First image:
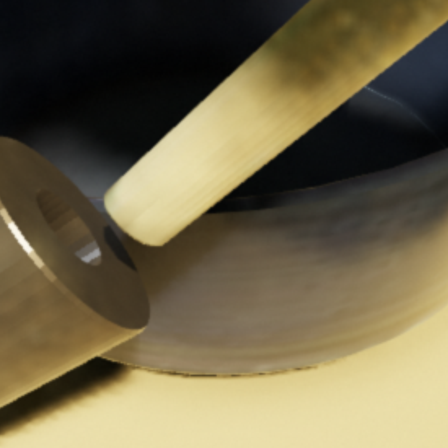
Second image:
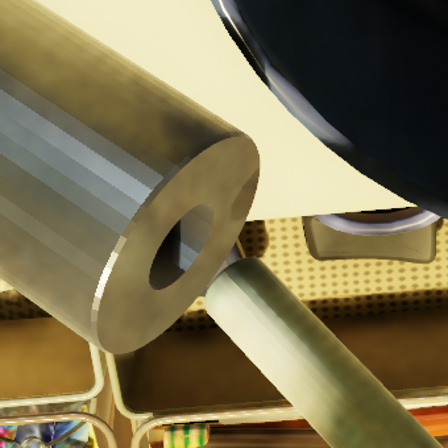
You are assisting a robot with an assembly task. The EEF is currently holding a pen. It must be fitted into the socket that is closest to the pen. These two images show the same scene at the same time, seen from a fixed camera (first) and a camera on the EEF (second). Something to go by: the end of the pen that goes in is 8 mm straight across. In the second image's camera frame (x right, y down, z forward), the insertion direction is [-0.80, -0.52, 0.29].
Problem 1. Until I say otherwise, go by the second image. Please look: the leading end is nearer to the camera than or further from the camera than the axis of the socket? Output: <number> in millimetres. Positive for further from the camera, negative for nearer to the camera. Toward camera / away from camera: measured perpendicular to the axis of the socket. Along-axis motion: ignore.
3.3
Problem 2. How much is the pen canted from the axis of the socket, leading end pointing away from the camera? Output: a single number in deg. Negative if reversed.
10
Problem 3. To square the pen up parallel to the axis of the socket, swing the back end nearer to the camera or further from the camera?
Further
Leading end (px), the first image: (132, 219)
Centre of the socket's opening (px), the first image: (68, 226)
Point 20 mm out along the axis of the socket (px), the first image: (237, 110)
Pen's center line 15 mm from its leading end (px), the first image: (248, 119)
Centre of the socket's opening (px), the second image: (182, 246)
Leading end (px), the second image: (232, 283)
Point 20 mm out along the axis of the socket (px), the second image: (334, 349)
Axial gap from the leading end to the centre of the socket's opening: 5.8 mm
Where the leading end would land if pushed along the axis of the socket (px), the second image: (189, 255)
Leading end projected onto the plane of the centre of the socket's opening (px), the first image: (88, 248)
